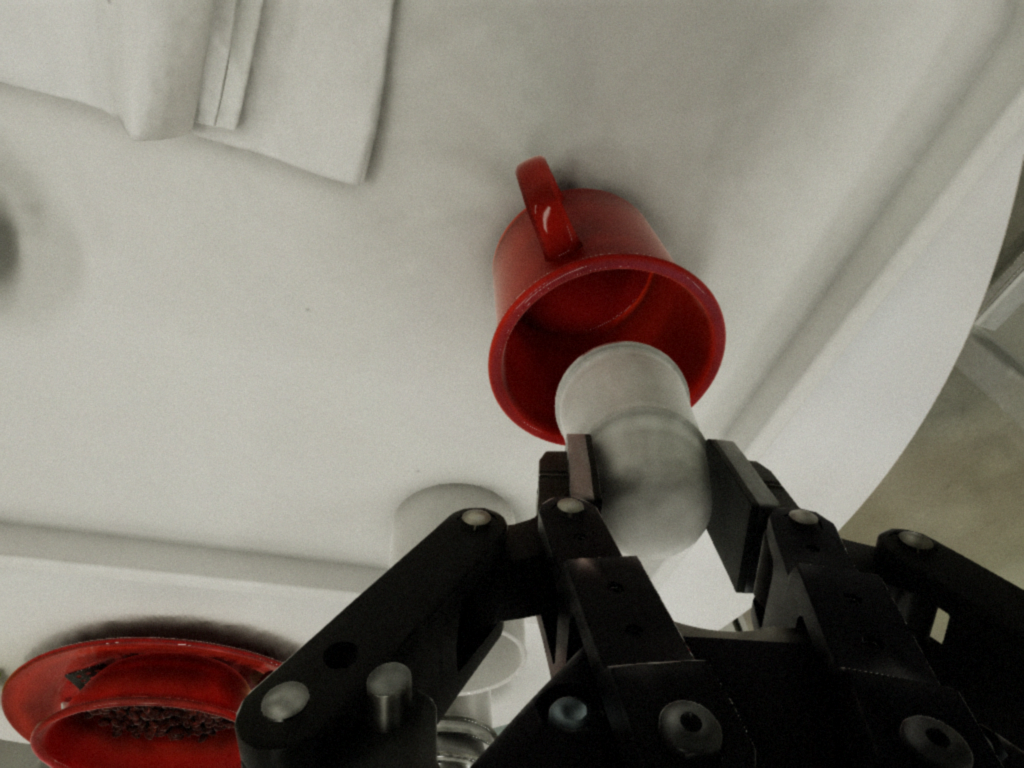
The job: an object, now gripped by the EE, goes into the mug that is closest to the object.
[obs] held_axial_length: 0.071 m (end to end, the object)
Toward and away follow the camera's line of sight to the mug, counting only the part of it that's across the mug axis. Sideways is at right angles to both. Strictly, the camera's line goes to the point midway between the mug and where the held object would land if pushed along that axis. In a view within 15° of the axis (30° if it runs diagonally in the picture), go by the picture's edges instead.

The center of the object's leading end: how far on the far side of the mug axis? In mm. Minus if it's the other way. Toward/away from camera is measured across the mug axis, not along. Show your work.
Leading end at [621, 404], mug at [608, 365]
Gap along the axis ≈ 28.7 mm
Pushed straight in, it lands at [605, 355]
Its miss has a component of 10.1 px toward the camera
Scale that way ≈ 2.04 px/mm
Offset = 10.1 / 2.04 = 5.0 mm
Answer: -5.0
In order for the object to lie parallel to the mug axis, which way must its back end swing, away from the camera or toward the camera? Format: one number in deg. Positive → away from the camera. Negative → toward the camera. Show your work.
If it were straight, the object would be seen about 43° from end-on
It's seen about 23° from end-on
Its back end leans 43 - 23 = 20° toward the camera, so its leading end points away from the camera
Answer: +20
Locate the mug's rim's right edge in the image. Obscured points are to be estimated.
[715, 329]
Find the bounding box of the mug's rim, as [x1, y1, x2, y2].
[501, 270, 714, 441]
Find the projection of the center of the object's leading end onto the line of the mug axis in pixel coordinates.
[625, 414]
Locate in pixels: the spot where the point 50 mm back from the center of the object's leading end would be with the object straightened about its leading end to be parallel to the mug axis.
[659, 519]
